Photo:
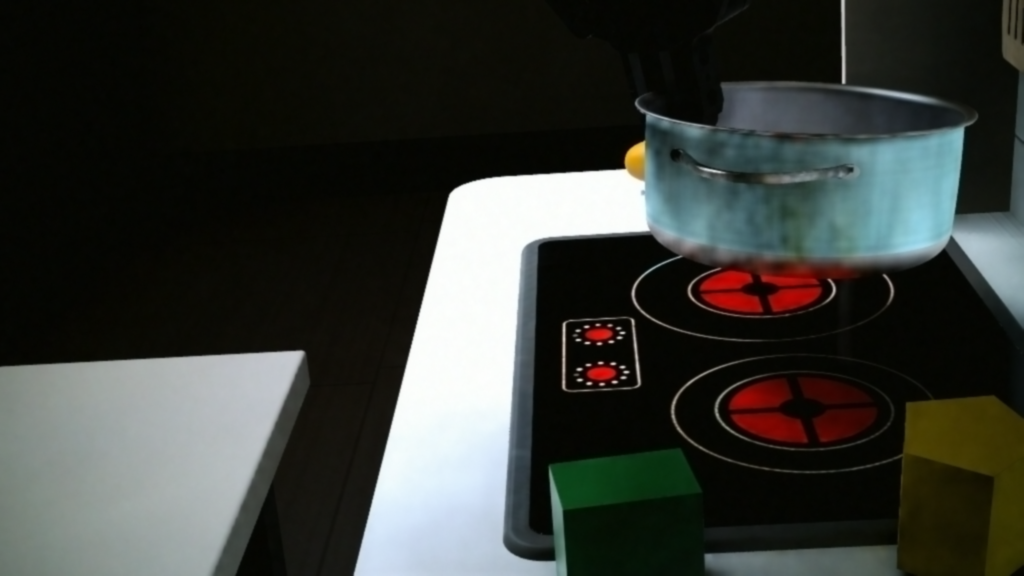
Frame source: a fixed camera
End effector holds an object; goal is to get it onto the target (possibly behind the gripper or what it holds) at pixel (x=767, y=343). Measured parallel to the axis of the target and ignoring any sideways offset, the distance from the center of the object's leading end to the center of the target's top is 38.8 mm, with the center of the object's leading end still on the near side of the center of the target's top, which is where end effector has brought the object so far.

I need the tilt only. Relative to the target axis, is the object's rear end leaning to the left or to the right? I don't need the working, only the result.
Right

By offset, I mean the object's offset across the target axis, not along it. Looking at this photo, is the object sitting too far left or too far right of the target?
It's sitting too far right.

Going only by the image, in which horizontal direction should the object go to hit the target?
Leftward

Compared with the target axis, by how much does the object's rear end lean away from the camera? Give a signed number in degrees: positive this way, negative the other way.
5.8

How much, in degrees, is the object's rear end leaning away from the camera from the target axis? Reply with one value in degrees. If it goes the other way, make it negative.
5.8

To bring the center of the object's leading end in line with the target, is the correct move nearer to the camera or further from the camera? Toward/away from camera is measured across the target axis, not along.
Nearer

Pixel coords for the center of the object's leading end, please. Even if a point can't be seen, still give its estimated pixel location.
(794, 245)

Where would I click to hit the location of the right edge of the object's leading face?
(930, 252)

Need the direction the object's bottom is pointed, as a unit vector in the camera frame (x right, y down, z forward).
[-0.01, 0.96, 0.28]

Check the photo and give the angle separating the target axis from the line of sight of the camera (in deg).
66.0

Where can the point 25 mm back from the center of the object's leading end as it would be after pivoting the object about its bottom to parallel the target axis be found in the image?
(794, 182)

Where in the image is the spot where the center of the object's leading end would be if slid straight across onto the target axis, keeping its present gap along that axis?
(766, 248)

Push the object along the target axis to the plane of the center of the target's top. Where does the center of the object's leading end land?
(794, 340)
